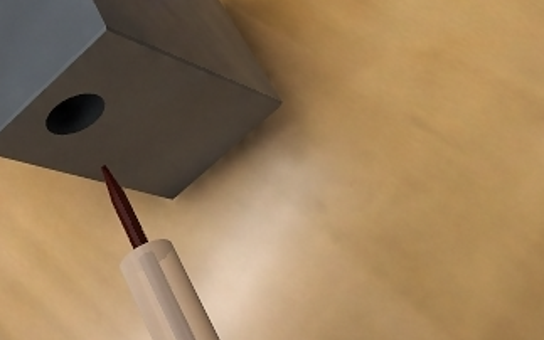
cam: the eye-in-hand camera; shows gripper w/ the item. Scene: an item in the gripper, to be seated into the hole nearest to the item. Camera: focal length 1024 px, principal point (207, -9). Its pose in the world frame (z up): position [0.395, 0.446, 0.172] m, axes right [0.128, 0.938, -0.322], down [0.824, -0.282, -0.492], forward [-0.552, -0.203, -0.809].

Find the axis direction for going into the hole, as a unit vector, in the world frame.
[-0.95, -0.32, 0.00]

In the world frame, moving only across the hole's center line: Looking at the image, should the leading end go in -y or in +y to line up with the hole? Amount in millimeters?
0 mm

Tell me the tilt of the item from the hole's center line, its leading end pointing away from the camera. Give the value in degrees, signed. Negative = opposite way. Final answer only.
0

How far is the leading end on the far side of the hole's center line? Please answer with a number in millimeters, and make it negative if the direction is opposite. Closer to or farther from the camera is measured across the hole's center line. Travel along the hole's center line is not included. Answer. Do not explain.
1

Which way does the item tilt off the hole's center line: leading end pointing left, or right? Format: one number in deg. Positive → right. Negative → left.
-1

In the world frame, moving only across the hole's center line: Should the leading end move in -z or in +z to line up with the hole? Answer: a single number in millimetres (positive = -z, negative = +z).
-2

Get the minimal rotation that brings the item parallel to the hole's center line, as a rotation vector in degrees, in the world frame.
[0, 0, -1]

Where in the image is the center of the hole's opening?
(75, 114)

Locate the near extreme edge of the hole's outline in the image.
(68, 98)

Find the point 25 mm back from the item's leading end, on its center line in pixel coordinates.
(172, 312)

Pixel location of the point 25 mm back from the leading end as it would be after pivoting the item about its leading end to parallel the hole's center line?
(170, 312)

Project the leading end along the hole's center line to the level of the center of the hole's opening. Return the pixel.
(80, 117)
